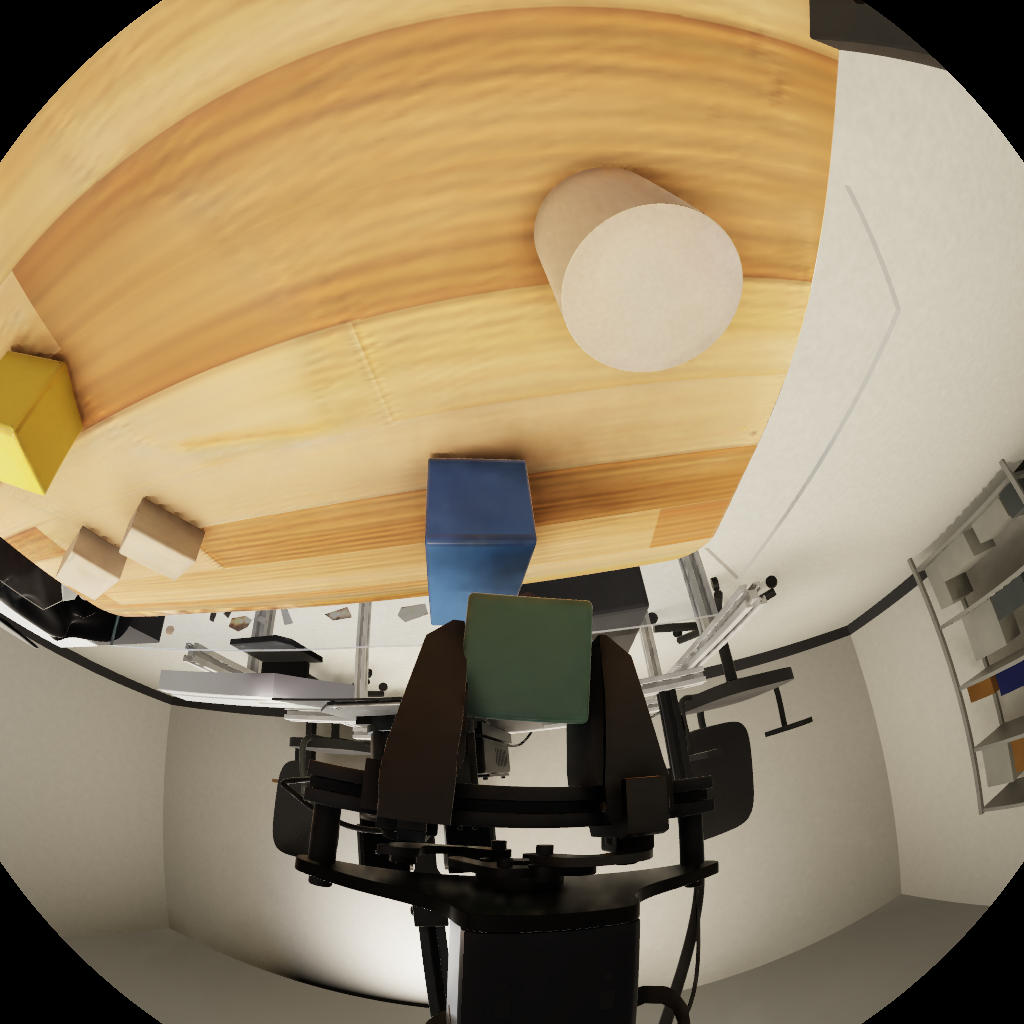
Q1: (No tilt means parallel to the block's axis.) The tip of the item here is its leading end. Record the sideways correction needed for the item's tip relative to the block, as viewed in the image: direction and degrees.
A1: Left, 9°
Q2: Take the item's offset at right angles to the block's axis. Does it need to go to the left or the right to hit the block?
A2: left
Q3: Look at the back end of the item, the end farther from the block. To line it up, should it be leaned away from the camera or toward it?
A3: Toward it
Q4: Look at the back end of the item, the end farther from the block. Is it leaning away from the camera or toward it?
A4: Away
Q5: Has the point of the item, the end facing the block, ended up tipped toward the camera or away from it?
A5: Toward the camera
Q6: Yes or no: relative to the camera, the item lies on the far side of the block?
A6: No
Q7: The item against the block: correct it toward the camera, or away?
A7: away
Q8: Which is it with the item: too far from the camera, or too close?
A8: Too close to the camera, 13 mm.
